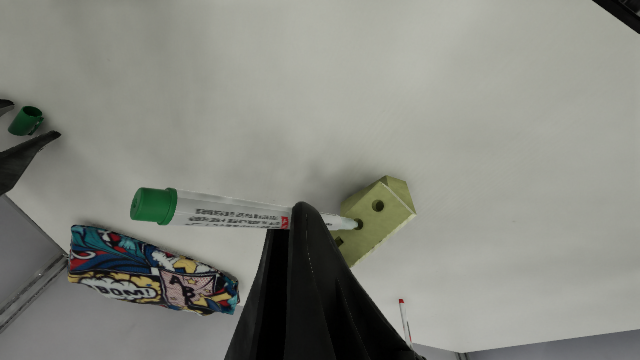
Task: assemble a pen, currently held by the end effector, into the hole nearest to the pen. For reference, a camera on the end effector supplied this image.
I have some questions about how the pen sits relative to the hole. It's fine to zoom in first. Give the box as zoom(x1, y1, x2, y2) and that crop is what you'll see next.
zoom(310, 190, 410, 290)
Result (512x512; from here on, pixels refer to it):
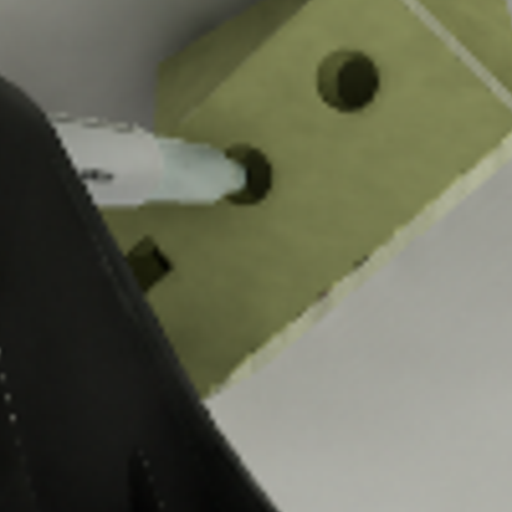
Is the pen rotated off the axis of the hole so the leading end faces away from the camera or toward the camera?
toward
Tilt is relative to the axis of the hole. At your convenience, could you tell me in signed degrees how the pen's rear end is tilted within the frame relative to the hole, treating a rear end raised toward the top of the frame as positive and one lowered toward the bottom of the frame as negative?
+4°
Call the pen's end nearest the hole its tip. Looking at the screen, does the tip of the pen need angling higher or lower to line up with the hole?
Higher
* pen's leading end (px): (244, 177)
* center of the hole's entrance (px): (243, 175)
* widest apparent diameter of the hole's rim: 62 px
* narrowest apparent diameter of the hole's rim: 57 px
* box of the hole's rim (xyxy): [214, 144, 272, 206]
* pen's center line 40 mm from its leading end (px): (101, 163)
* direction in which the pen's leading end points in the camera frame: [0.59, 0.22, 0.78]
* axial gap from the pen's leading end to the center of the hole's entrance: 1 mm
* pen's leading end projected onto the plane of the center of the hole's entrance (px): (246, 177)
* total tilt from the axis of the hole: 7°
